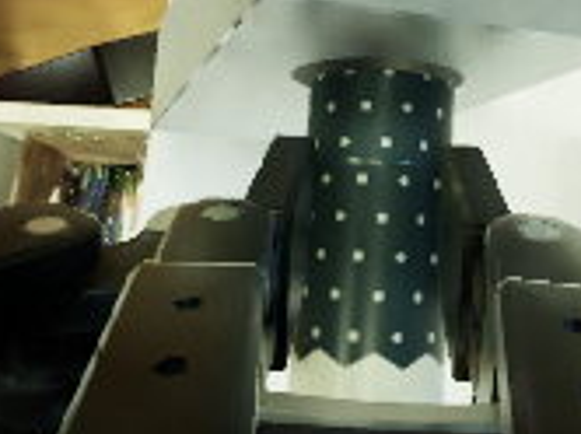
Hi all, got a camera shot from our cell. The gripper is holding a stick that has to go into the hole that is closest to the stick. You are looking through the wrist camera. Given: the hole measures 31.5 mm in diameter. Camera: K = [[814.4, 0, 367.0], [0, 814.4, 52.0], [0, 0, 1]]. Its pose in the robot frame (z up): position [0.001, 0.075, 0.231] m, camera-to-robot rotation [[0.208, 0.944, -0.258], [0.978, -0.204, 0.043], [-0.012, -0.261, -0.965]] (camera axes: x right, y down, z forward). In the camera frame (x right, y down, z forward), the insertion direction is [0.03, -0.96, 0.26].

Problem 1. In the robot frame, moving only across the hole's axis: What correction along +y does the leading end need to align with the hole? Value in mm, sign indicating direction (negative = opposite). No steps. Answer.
-0.9

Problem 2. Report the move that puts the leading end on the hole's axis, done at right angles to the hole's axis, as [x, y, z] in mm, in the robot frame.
[-0.2, -0.9, -1.7]

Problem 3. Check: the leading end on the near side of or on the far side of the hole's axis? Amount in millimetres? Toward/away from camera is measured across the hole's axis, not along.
Unclear from this view: probably between 5.0 mm to the near side and 7.0 mm to the far side. I'd look again from closer, or from another side.

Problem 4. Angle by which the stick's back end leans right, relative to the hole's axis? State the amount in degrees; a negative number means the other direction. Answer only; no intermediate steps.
-1
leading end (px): [382, 84]
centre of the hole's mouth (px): [377, 79]
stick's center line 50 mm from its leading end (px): [370, 381]
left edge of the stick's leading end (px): [310, 81]
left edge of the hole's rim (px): [290, 76]
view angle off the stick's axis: 78°
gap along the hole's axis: 1.3 mm
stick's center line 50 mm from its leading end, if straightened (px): [374, 382]
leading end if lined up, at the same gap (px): [377, 86]
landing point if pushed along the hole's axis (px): [382, 77]
